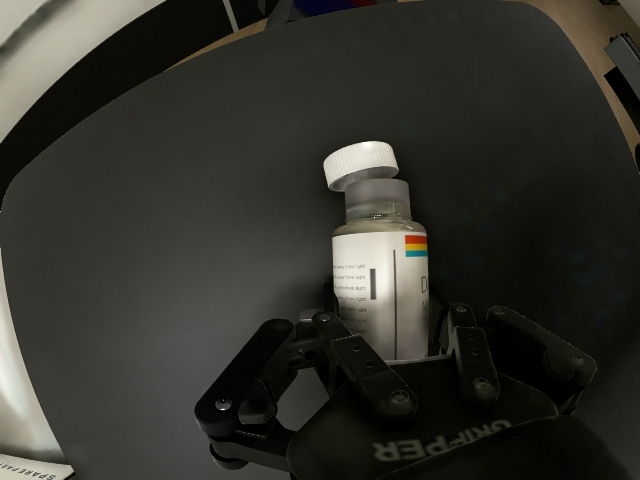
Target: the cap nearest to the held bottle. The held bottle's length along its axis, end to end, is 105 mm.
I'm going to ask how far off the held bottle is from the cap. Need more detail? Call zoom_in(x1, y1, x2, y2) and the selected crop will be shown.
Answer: zoom_in(250, 110, 510, 370)
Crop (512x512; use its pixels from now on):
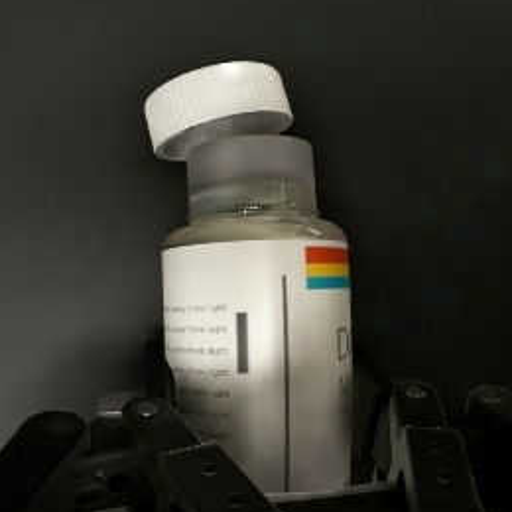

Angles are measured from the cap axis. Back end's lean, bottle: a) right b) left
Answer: b

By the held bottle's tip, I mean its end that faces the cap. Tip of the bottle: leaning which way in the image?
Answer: Right

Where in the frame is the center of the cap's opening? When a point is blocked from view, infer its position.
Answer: (224, 137)

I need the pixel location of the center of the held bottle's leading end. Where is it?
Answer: (249, 152)

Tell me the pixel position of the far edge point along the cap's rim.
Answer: (229, 152)

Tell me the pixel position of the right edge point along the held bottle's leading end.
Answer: (311, 148)

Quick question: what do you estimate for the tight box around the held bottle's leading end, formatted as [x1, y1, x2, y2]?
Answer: [186, 134, 311, 166]

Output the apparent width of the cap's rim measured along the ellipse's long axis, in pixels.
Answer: 125 px

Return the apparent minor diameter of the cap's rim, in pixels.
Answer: 33 px

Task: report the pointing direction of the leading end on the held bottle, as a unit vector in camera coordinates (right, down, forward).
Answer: [-0.03, -1.00, 0.08]

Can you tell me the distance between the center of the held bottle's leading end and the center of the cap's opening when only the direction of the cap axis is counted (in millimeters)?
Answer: 5.6 mm

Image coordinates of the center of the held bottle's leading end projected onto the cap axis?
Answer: (229, 156)

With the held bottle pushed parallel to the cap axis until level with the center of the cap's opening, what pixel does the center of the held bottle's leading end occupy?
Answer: (244, 133)

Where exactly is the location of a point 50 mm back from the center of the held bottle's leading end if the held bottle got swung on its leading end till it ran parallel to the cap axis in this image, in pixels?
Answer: (291, 330)

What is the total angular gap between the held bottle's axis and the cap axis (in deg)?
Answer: 11°
